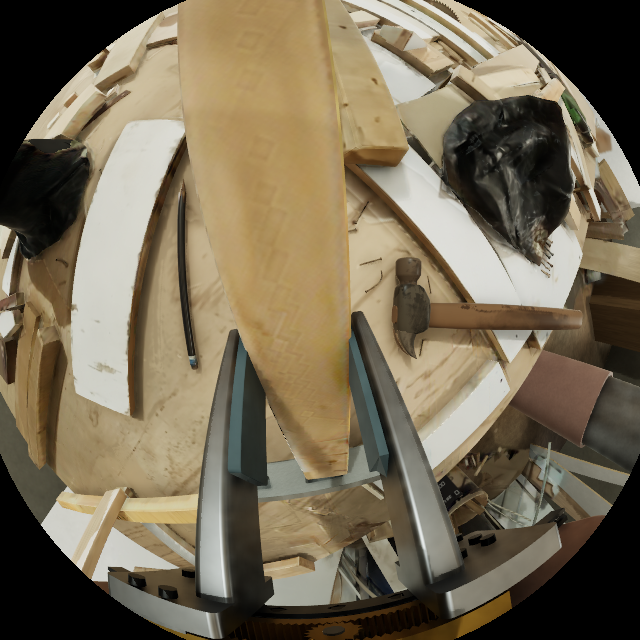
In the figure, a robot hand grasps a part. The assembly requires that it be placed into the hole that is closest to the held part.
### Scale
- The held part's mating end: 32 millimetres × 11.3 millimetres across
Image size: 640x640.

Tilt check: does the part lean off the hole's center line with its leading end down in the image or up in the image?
Down

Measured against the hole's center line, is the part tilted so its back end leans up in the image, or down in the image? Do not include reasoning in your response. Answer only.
Up

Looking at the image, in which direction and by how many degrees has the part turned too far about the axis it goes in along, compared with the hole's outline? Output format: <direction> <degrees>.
clockwise 4

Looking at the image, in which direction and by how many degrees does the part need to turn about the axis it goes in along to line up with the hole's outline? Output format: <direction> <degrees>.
counterclockwise 4

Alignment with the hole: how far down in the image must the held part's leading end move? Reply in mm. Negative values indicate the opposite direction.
-1
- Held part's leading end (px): (326, 470)
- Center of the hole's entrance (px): (323, 473)
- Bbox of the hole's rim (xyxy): [303, 463, 343, 483]
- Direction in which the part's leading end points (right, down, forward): [0.08, 0.78, 0.62]
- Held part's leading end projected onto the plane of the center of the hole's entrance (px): (327, 474)
